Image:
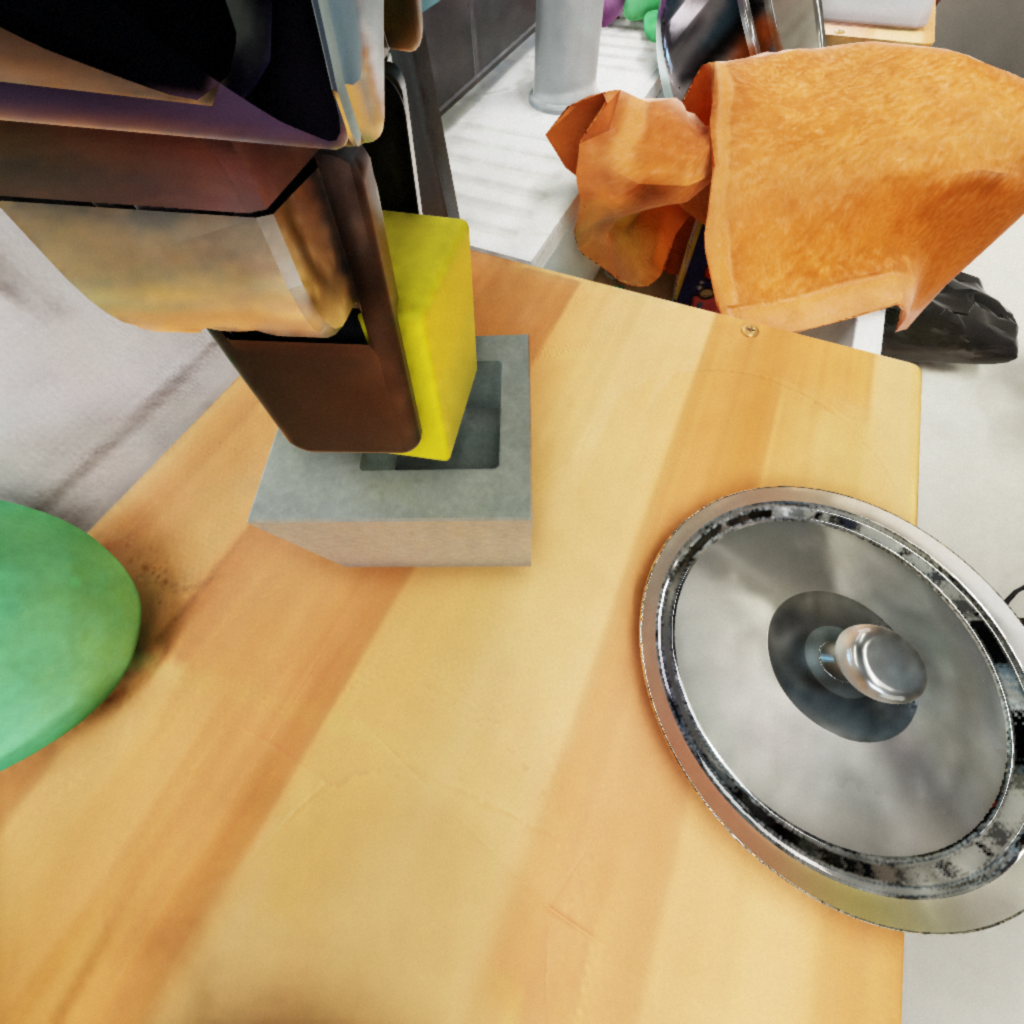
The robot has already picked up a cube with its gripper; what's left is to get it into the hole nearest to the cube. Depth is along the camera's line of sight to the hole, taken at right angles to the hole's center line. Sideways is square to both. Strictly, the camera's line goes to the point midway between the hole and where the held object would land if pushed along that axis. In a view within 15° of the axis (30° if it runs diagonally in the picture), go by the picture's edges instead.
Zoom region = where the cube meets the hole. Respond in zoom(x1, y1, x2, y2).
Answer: zoom(180, 300, 530, 650)
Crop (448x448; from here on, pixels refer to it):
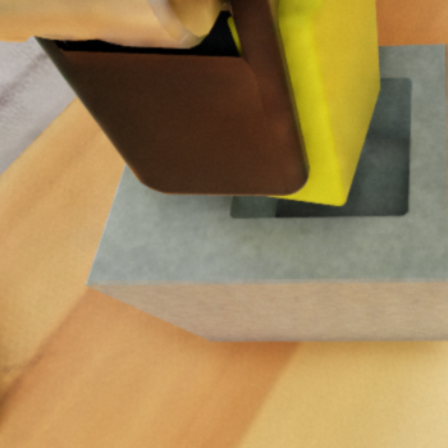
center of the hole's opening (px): (326, 143)
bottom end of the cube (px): (282, 132)
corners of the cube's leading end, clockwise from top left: (231, 70), (381, 89), (345, 210), (163, 184)
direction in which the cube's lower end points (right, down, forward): [-0.04, 0.50, 0.86]
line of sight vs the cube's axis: 50°
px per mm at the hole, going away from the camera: 4.4
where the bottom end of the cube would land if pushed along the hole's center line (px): (289, 146)
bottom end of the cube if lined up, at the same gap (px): (320, 129)
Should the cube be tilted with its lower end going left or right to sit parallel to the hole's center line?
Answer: right
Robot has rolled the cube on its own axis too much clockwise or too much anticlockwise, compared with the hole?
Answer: clockwise
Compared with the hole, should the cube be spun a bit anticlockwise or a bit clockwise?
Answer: anticlockwise
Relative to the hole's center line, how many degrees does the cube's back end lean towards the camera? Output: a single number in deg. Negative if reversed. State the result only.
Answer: -5
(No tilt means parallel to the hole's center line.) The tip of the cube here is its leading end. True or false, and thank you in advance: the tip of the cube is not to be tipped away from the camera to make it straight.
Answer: False
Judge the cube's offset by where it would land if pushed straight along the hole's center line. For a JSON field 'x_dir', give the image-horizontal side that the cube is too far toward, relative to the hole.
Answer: left
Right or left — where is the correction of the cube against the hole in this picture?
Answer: Right
